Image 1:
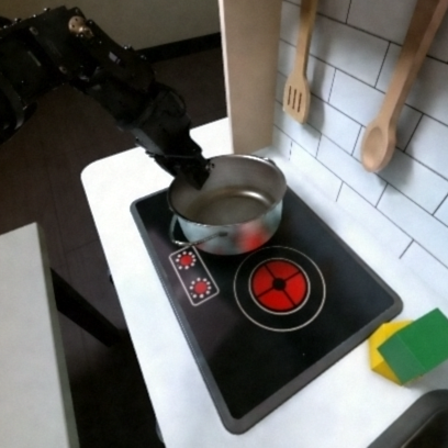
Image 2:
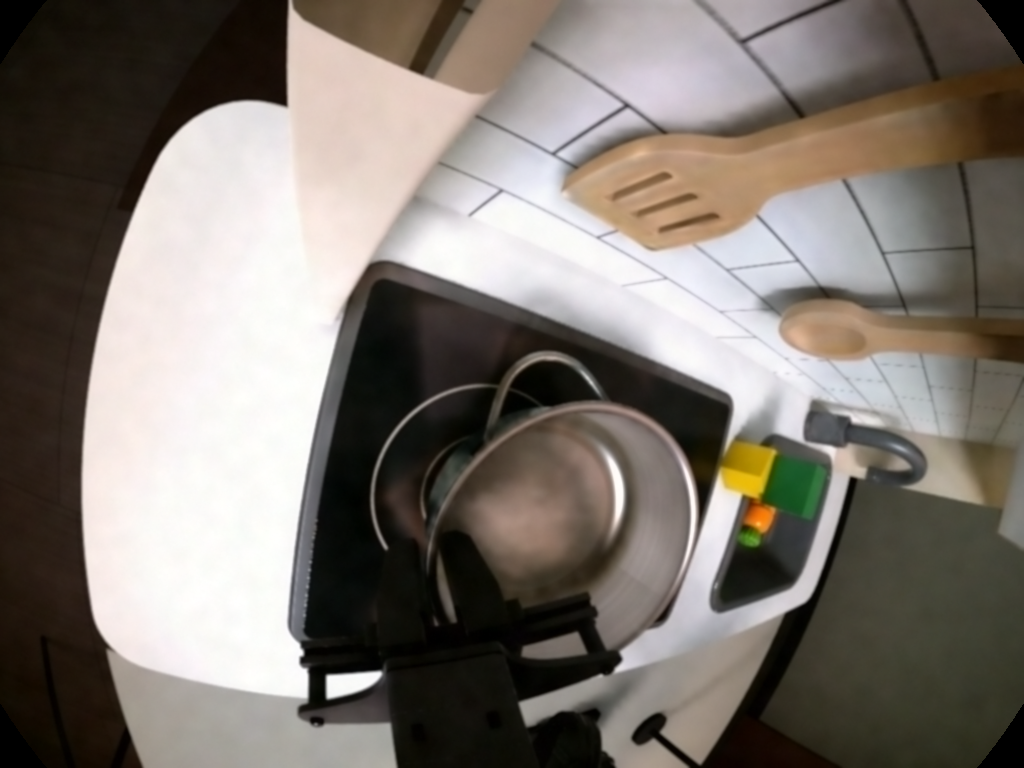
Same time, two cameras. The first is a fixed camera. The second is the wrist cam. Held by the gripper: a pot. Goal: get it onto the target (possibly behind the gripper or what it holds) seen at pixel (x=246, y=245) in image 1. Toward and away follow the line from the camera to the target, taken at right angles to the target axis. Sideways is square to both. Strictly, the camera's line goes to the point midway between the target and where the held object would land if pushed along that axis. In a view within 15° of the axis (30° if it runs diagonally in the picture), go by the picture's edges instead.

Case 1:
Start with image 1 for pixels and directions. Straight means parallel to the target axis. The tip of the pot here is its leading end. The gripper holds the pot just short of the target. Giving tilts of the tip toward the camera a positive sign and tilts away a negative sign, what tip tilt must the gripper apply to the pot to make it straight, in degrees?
-8°
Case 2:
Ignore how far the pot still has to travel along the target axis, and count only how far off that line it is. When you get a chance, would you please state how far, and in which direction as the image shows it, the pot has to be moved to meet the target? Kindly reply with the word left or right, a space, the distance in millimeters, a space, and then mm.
right 14 mm
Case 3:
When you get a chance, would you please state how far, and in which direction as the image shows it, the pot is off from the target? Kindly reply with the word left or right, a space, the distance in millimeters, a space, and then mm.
left 14 mm
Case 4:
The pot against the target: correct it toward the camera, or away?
toward the camera
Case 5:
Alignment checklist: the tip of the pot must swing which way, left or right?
left
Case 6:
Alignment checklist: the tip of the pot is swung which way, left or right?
right
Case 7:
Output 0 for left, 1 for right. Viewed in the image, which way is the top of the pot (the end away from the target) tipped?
0
